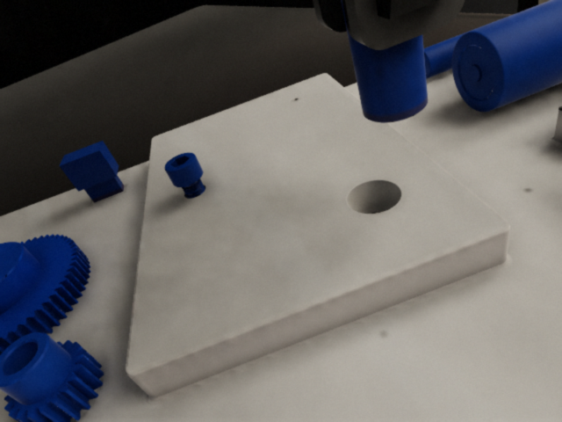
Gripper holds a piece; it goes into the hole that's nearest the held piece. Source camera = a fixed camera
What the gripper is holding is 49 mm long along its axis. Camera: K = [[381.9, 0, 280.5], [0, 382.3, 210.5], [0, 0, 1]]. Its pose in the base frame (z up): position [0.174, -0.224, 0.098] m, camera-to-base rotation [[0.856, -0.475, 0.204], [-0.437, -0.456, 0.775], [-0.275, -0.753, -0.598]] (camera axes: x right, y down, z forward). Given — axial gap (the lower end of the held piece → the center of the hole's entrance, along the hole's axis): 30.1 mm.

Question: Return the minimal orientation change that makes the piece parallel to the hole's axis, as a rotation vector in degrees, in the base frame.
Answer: [1, 1, 0]
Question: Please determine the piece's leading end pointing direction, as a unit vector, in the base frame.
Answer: [0.02, -0.02, -1.00]
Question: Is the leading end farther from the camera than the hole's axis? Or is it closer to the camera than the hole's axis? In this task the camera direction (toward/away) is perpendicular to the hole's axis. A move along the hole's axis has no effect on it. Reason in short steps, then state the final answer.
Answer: Leading end at [394, 107], hole at [373, 195]
Gap along the axis ≈ 30.1 mm
Pushed straight in, it lands at [404, 197]
Its miss has a component of 6.1 px closer to the camera
Scale that way ≈ 2.0 px/mm
Offset = 6.1 / 2.0 = 3.0 mm
Final answer: closer
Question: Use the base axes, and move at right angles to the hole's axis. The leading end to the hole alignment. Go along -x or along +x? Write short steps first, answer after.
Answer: Move right ≈ -9.1 mm, along [0.82, -0.57, 0.00]
Move farther from the camera ≈ 3.1 mm, along [0.57, 0.82, 0.00]
x: -9.1 × 0.82 + 3.1 × 0.57 = -5.7 mm
Final answer: -x
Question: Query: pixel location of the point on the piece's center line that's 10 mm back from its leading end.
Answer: [389, 70]
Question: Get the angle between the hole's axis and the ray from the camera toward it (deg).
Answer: 52°
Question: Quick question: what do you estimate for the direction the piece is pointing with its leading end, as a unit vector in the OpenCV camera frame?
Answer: [0.30, 0.75, 0.58]
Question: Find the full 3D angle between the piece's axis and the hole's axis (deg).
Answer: 2°
